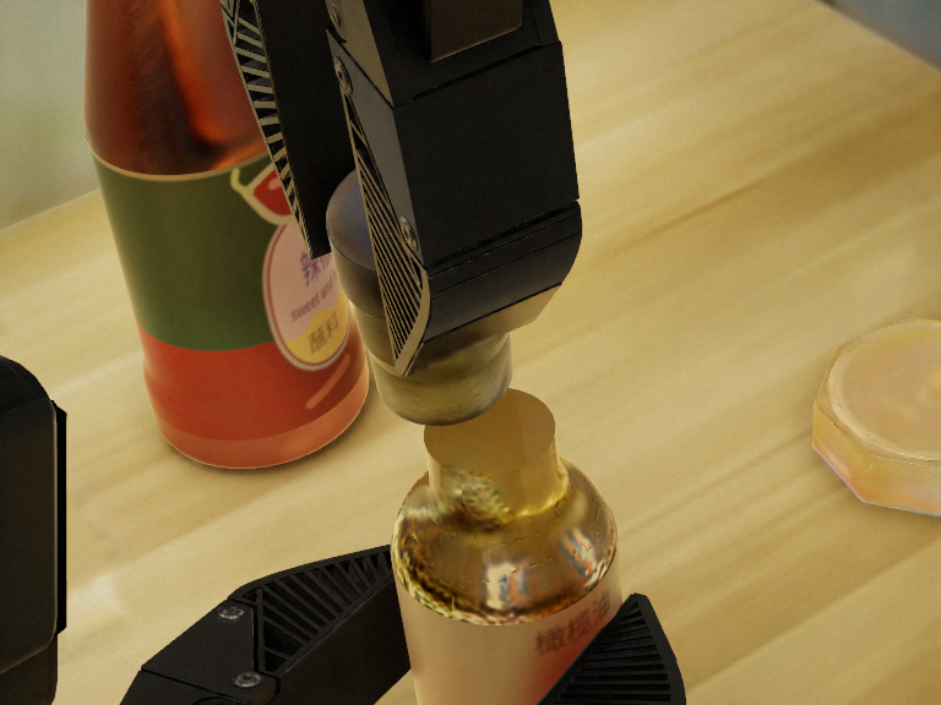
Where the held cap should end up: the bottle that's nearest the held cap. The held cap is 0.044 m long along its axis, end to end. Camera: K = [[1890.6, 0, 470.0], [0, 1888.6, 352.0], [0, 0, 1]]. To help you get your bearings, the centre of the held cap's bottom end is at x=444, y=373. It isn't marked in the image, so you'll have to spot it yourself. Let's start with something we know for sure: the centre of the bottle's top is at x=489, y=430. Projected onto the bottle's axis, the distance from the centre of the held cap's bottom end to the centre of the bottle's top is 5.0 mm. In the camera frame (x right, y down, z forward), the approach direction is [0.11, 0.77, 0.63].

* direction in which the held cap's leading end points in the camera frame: [0.11, 0.67, 0.73]
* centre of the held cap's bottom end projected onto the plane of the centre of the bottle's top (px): x=447, y=393
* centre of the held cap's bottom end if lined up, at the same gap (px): x=486, y=410
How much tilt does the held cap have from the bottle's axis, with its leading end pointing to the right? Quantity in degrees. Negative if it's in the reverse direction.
1
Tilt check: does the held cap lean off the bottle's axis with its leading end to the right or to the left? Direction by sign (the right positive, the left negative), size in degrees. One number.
1
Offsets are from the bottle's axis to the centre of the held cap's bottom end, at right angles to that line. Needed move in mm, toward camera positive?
12.2 mm
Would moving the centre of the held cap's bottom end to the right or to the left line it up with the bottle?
right
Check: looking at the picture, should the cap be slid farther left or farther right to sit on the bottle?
Farther right
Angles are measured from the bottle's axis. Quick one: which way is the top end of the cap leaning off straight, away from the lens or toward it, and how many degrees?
Toward the lens, 8°
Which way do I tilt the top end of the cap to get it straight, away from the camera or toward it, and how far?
Away from the camera, 8 degrees
